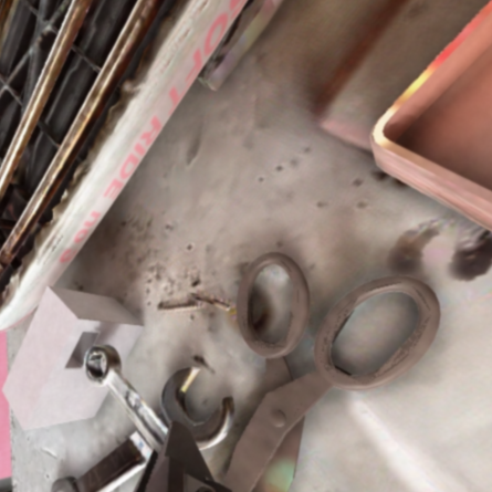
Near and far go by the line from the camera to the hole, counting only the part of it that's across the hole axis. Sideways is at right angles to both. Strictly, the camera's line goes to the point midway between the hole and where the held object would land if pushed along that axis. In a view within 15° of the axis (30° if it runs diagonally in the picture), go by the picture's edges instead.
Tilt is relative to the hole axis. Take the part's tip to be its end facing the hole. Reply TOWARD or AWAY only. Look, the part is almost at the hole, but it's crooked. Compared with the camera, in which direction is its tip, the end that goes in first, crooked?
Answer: TOWARD

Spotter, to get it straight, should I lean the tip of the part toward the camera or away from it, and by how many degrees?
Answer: Away from the camera, 2°

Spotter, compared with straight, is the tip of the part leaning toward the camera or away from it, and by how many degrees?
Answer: Toward the camera, 2°

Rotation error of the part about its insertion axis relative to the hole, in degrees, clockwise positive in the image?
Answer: -6

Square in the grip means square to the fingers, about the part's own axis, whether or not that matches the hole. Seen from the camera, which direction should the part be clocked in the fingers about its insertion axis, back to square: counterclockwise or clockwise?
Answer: clockwise

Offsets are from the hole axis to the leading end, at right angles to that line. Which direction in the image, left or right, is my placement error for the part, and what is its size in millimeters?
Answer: Right, 2.9 mm
